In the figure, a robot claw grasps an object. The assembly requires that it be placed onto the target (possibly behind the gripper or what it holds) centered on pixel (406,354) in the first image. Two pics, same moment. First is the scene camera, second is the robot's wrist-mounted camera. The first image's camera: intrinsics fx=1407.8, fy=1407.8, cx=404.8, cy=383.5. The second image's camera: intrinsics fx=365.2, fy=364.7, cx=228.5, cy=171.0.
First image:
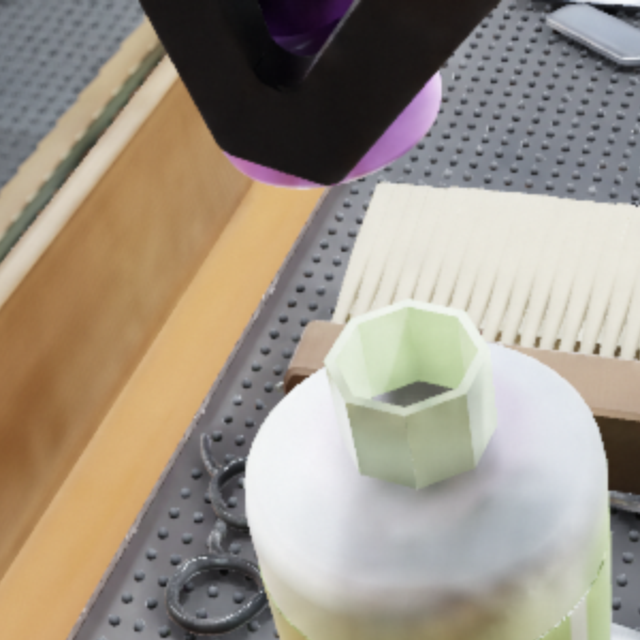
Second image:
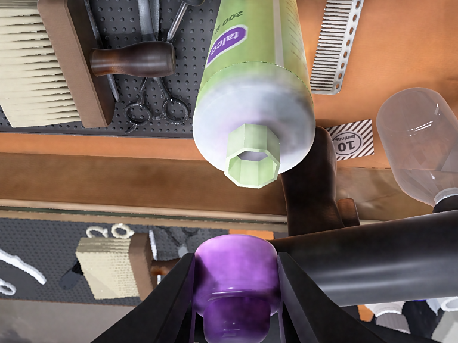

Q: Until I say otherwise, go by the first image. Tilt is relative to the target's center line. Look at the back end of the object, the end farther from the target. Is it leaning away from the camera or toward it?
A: Toward it
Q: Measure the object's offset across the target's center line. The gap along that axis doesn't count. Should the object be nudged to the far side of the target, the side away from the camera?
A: No
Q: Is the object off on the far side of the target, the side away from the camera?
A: Yes
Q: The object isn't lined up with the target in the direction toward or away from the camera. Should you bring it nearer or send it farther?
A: Nearer
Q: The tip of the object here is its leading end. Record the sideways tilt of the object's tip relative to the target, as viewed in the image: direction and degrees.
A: Right, 6°
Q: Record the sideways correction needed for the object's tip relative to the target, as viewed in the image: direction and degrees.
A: Left, 6°
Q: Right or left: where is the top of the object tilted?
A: left
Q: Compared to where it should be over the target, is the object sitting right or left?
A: left
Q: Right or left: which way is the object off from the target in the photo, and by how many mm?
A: Left, 4.5 mm
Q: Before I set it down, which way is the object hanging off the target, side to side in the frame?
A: Left
